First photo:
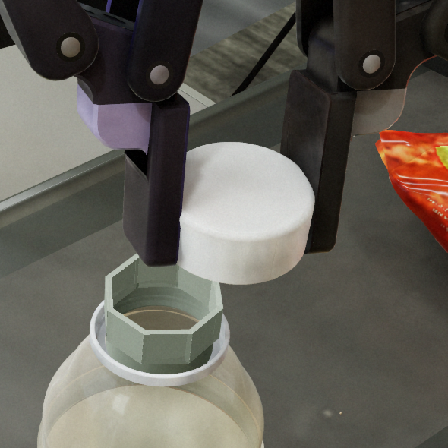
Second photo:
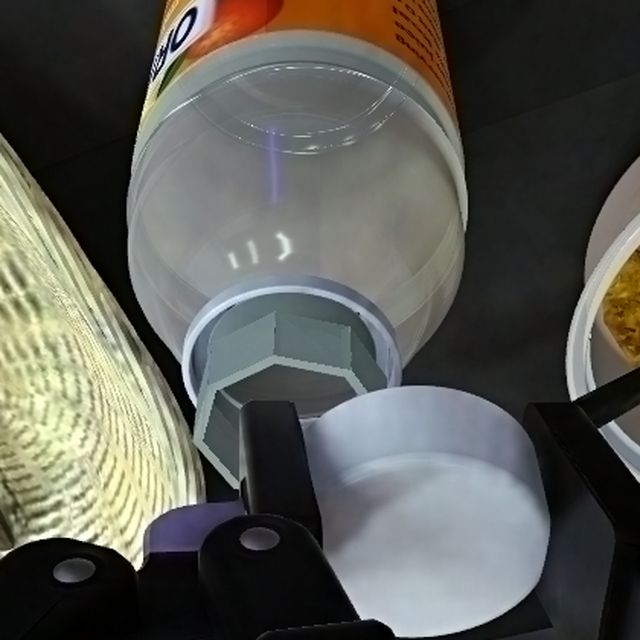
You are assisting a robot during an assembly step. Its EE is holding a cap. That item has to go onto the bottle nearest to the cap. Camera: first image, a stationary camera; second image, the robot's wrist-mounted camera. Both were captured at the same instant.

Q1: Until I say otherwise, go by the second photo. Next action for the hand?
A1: Shift the cap 16 mm left and 1 mm to the far side. Then slide it straight on.
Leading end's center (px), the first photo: x=230, y=233
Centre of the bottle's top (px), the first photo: x=164, y=291
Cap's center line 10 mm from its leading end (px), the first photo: x=236, y=200
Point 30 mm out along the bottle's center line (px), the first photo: x=174, y=191
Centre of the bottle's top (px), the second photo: x=290, y=433
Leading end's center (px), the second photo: x=408, y=481
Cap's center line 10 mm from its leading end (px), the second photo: x=415, y=535
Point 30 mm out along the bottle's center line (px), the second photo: x=290, y=590
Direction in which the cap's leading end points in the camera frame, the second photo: [0.07, -0.65, 0.76]
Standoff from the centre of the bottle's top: 12 mm
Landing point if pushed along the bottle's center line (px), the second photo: x=402, y=420
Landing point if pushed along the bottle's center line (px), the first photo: x=224, y=273
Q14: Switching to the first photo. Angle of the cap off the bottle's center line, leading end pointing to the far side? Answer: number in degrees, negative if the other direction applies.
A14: 0
